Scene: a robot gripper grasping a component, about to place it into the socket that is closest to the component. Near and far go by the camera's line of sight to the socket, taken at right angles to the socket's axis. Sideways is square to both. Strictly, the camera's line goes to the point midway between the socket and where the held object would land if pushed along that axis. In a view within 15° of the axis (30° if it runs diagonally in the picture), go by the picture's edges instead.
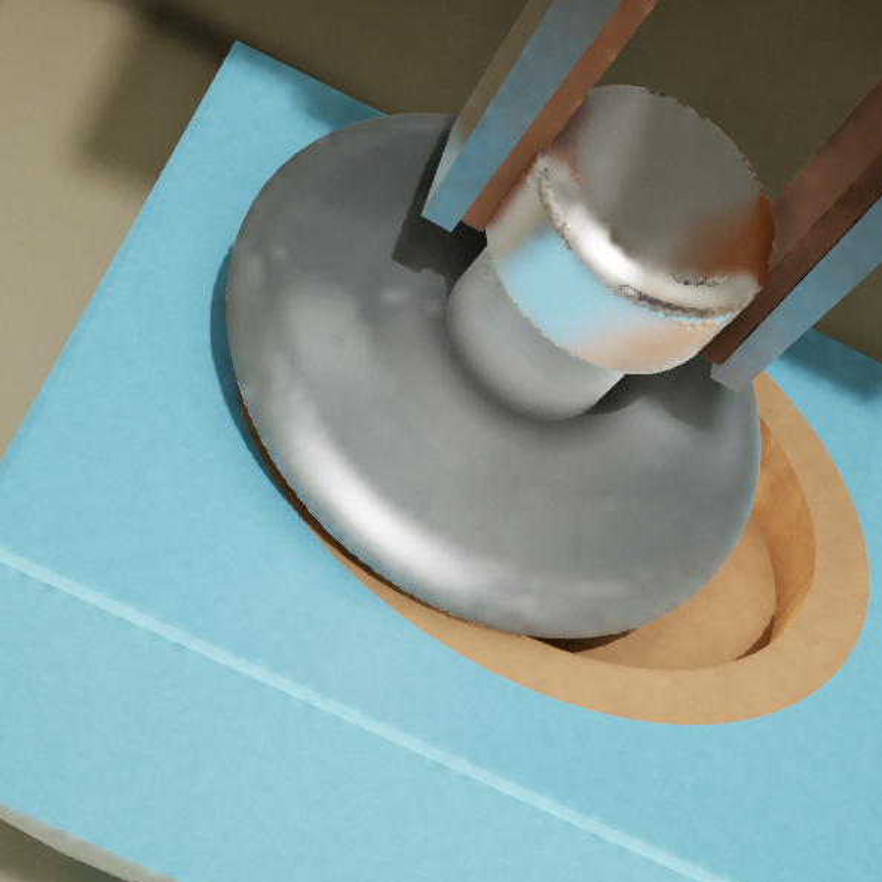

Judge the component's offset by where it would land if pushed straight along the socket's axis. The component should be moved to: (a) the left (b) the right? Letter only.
b

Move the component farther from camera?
Yes

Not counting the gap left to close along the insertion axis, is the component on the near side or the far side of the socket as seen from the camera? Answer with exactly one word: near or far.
near

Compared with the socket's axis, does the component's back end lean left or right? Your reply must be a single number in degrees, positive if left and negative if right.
-8

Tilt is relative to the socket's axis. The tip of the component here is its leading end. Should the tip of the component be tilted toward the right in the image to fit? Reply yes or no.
yes

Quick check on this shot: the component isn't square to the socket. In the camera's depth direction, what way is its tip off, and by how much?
Away from the camera, 14°

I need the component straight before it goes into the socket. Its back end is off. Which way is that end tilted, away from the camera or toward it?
Toward the camera.
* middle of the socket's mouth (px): [563, 443]
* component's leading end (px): [502, 368]
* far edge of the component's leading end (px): [622, 199]
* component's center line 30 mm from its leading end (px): [627, 232]
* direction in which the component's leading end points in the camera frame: [-0.44, 0.43, 0.79]
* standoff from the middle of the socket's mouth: 0.009 m
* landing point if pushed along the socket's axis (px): [469, 423]
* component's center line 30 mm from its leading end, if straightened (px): [617, 175]
